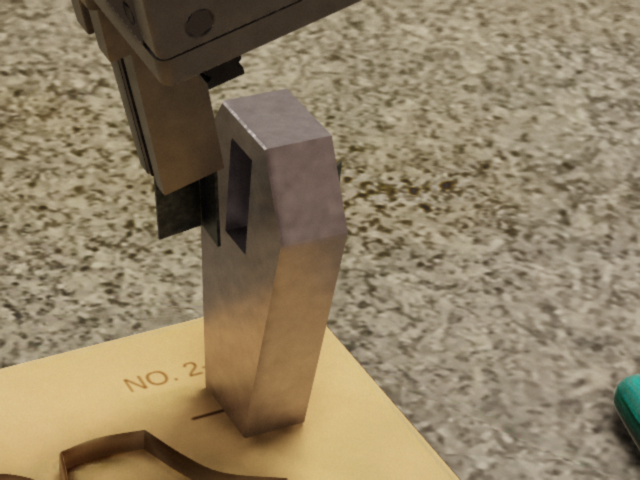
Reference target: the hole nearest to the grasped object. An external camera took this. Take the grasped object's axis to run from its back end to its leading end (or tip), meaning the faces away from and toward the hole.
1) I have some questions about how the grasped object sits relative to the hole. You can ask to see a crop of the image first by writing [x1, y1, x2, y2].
[60, 70, 300, 310]
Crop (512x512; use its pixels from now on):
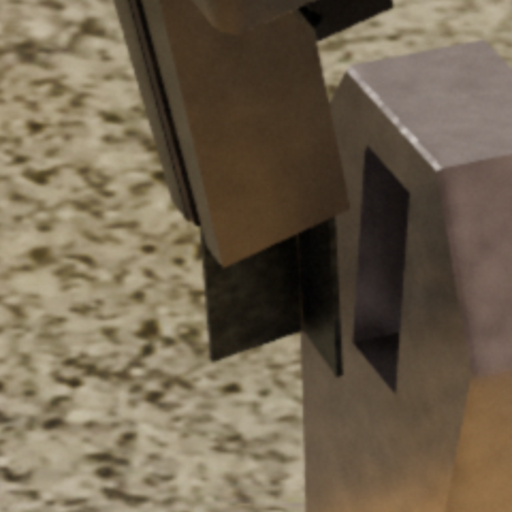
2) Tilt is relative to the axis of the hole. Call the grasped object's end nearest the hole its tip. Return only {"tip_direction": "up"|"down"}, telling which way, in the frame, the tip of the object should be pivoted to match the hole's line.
{"tip_direction": "down"}
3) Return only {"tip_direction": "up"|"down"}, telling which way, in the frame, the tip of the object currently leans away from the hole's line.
{"tip_direction": "up"}
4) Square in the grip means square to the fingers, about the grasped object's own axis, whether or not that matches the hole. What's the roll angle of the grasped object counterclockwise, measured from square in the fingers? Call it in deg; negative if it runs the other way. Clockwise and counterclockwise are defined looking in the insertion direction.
-2
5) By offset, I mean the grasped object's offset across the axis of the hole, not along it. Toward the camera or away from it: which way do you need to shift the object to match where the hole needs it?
Away
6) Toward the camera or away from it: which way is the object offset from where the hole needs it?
Toward
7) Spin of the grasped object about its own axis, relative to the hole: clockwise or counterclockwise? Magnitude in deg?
6° clockwise
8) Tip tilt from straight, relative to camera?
5° toward the camera.
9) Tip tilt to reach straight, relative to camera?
5° away from the camera.
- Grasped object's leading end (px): (320, 266)
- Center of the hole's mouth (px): (380, 269)
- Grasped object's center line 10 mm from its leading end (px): (237, 295)
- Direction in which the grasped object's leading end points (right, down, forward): [0.89, -0.32, 0.34]
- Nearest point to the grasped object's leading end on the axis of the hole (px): (318, 283)
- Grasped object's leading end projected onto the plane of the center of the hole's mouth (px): (382, 253)
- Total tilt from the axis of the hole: 8°
